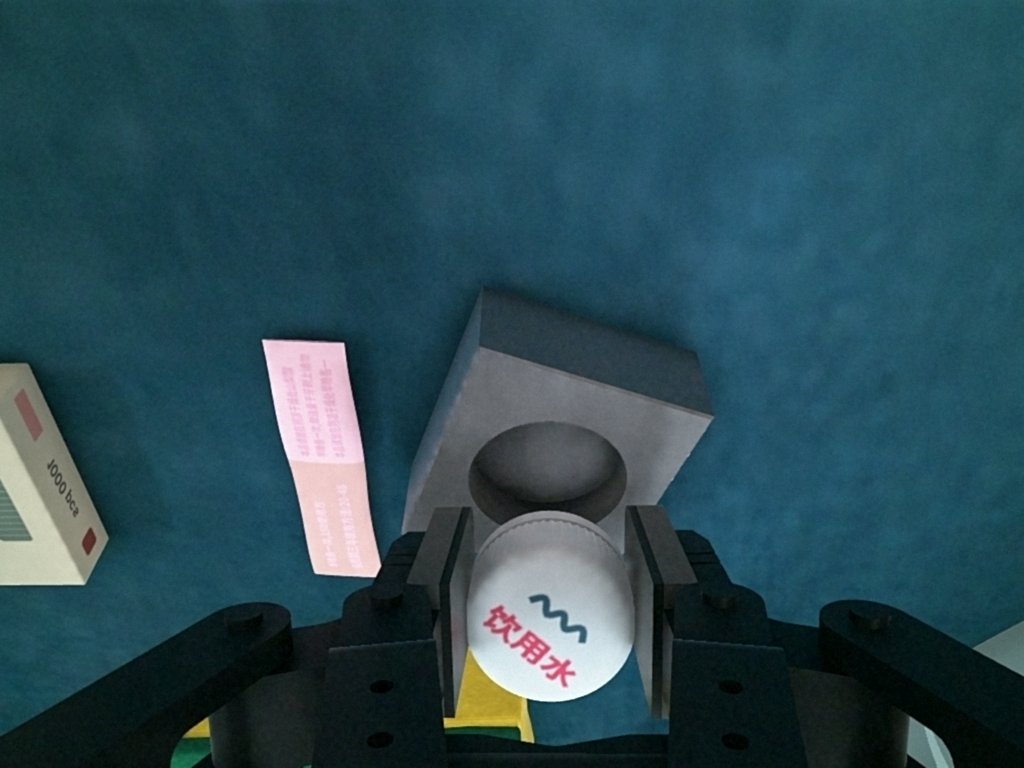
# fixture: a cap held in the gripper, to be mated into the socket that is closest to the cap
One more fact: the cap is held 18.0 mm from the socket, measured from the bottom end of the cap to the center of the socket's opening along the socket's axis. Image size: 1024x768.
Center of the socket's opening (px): (547, 482)
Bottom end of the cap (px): (549, 585)
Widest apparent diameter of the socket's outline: 158 px
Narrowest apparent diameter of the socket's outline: 114 px
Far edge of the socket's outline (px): (549, 535)
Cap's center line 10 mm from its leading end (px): (549, 609)
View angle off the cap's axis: 26 deg
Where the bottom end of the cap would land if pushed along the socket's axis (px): (547, 517)
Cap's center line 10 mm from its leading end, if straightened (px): (550, 628)
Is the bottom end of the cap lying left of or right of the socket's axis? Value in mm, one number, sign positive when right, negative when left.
0
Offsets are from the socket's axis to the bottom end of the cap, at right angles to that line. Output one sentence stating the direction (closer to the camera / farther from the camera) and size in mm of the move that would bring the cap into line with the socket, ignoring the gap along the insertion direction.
Move it 10 mm closer to the camera.
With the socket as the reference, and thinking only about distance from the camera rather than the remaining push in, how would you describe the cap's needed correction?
Closer to the camera
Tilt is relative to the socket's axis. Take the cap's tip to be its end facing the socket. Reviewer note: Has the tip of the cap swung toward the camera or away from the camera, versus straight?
The tip has swung 26° away from the camera.
